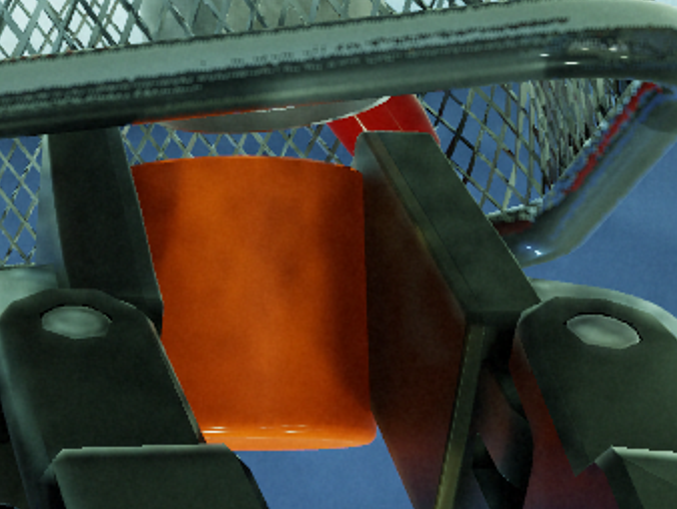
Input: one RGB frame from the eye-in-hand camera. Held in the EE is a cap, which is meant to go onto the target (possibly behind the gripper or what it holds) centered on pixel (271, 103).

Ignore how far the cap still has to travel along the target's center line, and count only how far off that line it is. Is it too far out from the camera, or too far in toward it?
Too far out from the camera, 1.9 mm.
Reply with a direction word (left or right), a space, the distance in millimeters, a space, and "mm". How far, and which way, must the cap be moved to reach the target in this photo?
right 5.1 mm
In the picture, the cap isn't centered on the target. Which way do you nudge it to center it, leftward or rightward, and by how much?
Rightward, 5.1 mm
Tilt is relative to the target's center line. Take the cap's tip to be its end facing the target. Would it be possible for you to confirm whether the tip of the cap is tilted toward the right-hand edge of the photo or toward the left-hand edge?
It is tilted toward the right-hand edge.
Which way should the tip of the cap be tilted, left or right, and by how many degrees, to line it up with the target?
Left, 4.6 degrees
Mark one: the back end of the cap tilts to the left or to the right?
left
